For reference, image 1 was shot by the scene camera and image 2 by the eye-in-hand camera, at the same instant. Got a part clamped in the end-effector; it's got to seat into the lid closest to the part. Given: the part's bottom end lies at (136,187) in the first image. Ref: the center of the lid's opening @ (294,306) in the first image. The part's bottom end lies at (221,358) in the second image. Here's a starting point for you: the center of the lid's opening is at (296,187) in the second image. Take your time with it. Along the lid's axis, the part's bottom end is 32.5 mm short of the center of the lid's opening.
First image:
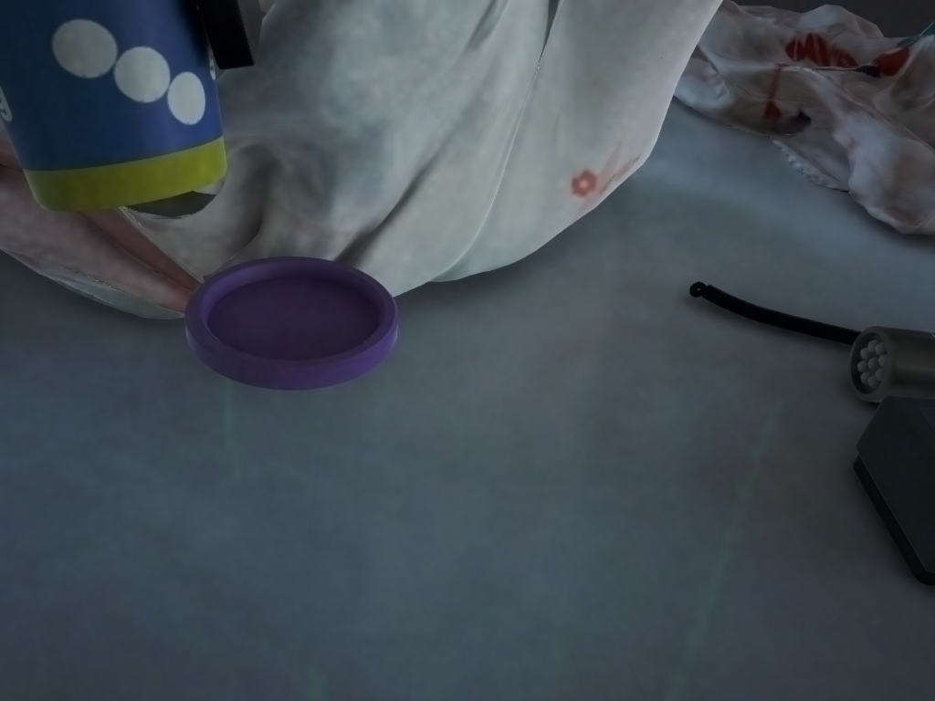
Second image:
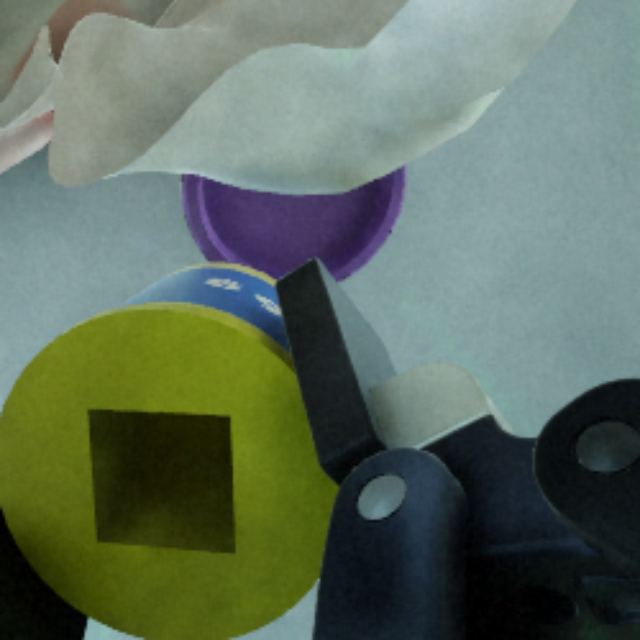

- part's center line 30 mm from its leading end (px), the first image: (94,35)
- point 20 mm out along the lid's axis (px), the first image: (295,234)
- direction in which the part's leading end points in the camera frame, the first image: [0.10, 0.90, 0.41]
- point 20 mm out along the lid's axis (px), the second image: (321,209)
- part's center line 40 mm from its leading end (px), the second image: (180,466)
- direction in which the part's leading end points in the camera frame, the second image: [0.21, -0.19, 0.96]
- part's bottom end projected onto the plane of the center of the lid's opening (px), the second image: (198,297)
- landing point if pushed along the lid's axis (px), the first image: (150,315)
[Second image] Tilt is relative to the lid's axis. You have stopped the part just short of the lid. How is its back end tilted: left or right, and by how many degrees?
Left, 17.3°
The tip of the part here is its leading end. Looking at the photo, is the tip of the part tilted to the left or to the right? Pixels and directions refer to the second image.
To the right.
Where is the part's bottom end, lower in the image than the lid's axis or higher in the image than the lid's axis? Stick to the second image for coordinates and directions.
lower
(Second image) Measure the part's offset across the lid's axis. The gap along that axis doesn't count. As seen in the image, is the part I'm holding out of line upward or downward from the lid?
downward
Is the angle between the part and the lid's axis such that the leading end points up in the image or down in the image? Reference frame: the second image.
down
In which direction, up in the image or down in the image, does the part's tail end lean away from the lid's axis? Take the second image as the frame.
up
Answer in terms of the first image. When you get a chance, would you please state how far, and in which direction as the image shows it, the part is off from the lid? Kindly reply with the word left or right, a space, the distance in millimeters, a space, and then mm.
left 33 mm
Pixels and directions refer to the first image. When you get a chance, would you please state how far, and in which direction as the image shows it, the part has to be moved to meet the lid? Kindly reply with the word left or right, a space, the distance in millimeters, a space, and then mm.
right 33 mm
